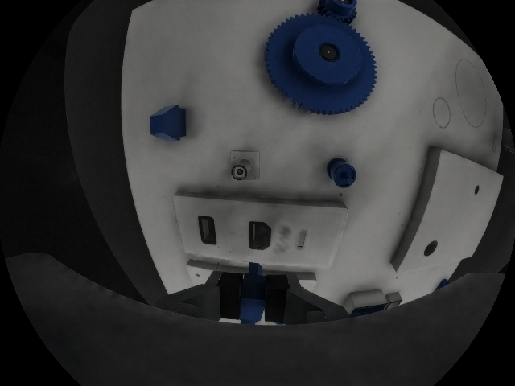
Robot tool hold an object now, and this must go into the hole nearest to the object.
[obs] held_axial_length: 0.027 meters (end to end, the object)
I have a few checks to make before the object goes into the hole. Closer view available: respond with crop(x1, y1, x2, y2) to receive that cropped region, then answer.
crop(200, 190, 340, 330)
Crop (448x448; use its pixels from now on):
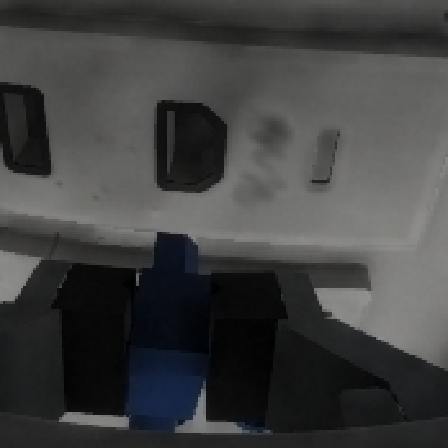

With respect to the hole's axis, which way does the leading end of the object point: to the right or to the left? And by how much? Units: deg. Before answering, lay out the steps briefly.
Leading end at x=173, y=266
20 mm back along its center line: x=166, y=352
If it were straight, that would be at x=156, y=352
The difference has a component of 10.3 px to the right
At about 6.19 px/mm, that's 10.3 / 6.19 = 1.7 mm
Its tail end leans asin(1.7 / 20) = 5° that way, so its leading end points to the left
Answer: 5° left

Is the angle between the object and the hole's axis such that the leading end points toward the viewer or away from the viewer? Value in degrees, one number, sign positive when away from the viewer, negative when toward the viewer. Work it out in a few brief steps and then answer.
If it were straight, the object would be seen about 48° from end-on
It's seen about 47° from end-on
Its tail end leans 48 - 47 = 1° toward the viewer, so its leading end points away from the viewer
Answer: 1

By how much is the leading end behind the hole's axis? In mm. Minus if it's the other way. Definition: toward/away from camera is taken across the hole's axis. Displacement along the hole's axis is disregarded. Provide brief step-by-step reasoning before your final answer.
Leading end at x=173, y=266, hole at x=190, y=149
Gap along the axis ≈ 22.3 mm
Pushed straight in, it lands at x=187, y=192
Its miss has a component of 42.3 px away from the viewer
Scale that way ≈ 3.65 px/mm
Offset = 42.3 / 3.65 = 11.6 mm
Answer: 11.6

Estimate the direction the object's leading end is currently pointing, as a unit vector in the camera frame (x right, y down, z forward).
[0.04, -0.36, 0.93]

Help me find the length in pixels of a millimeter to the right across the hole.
4.9

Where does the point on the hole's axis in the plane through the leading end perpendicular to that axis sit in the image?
x=175, y=223
